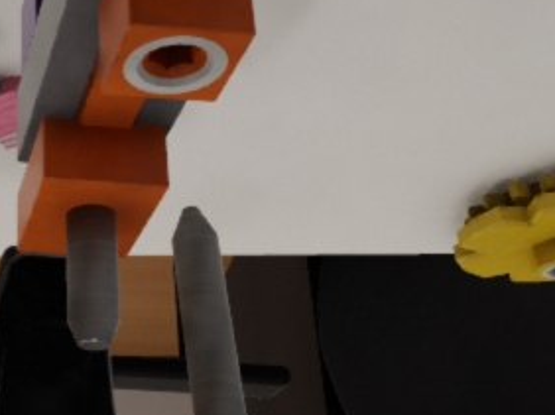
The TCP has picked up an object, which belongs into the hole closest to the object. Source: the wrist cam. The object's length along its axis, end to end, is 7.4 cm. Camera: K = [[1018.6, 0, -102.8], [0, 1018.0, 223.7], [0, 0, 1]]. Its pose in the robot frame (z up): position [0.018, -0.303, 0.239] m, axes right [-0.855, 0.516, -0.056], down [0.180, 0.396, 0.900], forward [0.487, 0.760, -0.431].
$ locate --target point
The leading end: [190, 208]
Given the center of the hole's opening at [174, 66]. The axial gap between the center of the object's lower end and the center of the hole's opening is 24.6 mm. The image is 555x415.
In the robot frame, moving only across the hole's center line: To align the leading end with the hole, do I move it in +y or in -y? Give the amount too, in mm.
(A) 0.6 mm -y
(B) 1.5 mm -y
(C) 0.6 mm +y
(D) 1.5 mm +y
D
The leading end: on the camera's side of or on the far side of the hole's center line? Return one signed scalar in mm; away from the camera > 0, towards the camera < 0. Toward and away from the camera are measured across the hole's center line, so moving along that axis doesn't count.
-1.8
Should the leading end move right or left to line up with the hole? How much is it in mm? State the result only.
Left, 0.7 mm
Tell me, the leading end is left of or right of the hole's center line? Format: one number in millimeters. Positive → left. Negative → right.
-0.7
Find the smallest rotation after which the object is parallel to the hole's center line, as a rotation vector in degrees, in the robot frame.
[-7, 5, 0]
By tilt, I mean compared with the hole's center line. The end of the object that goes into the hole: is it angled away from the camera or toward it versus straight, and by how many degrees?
Away from the camera, 8.3°
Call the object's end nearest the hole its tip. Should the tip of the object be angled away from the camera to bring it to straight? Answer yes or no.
no
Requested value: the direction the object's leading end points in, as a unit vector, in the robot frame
[0.09, 0.12, -0.99]
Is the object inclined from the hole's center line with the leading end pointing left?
Yes
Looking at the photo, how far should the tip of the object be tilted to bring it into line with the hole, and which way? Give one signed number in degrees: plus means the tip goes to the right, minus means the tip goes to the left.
3.0°
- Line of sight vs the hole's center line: 56.0 deg
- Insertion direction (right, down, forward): [0.06, -0.90, 0.43]
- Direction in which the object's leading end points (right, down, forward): [0.04, -0.82, 0.56]
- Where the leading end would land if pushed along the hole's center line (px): [178, 58]
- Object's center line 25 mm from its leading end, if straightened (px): [203, 387]
